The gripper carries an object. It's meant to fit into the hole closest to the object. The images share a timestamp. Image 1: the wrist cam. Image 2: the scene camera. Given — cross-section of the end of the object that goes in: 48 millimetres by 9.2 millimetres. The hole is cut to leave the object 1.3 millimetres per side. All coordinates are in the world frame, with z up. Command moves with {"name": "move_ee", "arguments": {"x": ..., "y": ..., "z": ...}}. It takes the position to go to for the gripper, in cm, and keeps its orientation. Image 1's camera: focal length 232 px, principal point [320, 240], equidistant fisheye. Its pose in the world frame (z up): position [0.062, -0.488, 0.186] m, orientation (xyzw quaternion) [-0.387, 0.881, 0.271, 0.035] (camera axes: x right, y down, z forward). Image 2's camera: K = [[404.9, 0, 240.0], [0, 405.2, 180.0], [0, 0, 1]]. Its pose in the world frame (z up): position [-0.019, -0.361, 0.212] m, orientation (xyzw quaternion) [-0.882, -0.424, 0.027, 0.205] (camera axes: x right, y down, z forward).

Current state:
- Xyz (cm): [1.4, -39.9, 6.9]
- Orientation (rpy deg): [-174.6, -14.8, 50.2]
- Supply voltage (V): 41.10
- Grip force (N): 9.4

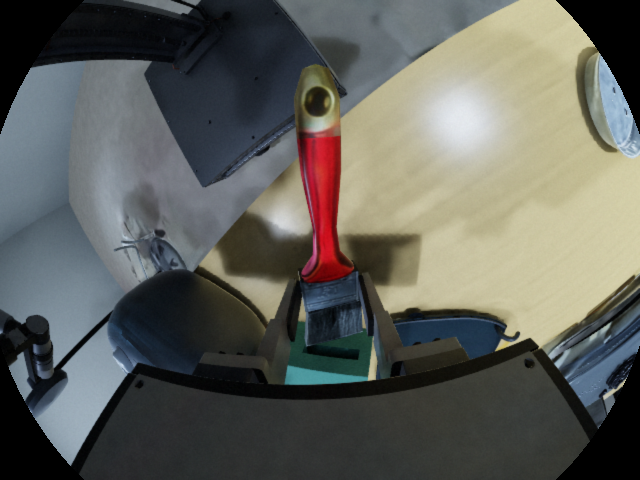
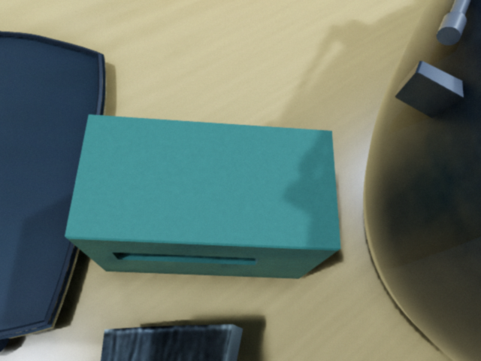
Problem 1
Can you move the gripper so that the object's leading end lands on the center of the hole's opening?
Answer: {"name": "move_ee", "arguments": {"x": -0.1, "y": -38.1, "z": 7.0}}
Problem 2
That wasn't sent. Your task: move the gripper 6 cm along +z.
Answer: {"name": "move_ee", "arguments": {"x": 1.4, "y": -39.9, "z": 12.9}}
